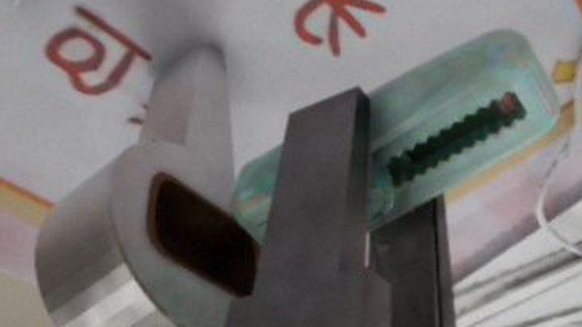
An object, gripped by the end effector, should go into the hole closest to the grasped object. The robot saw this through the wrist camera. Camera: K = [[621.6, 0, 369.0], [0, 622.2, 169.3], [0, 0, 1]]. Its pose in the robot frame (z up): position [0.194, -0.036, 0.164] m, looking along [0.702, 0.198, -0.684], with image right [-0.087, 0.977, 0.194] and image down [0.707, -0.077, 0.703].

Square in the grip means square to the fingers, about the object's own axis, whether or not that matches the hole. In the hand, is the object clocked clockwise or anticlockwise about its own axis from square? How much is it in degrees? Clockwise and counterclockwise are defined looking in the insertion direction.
clockwise, 12°
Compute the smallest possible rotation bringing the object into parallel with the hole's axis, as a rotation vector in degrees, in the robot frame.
[-3, -2, 3]
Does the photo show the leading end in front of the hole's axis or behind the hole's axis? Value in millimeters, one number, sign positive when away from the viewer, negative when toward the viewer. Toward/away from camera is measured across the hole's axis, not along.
6
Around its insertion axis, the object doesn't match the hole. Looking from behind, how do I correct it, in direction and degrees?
Counter-clockwise by 8°
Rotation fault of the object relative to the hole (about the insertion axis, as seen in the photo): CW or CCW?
CW
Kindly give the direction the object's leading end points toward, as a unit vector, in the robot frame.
[0.61, -0.79, -0.07]
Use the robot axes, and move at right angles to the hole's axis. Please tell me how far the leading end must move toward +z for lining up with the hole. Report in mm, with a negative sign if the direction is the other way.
3
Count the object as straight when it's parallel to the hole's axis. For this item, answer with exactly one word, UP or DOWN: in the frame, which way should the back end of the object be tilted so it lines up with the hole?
UP
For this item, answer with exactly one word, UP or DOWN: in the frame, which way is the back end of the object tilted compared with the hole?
DOWN
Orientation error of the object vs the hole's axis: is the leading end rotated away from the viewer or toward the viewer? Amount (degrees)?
away, 1°
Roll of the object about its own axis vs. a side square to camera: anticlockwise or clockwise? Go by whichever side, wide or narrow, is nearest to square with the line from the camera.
anticlockwise
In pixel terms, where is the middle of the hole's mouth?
(209, 239)
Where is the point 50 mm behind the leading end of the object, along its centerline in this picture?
(451, 118)
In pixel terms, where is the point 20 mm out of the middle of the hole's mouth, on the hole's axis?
(279, 192)
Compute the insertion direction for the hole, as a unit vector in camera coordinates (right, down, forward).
[-0.80, 0.52, 0.30]
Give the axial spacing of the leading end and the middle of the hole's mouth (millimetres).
7 mm
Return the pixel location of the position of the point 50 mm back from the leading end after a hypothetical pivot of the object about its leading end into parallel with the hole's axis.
(442, 101)
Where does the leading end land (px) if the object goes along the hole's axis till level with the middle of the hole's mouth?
(229, 241)
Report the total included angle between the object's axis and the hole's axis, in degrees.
5°
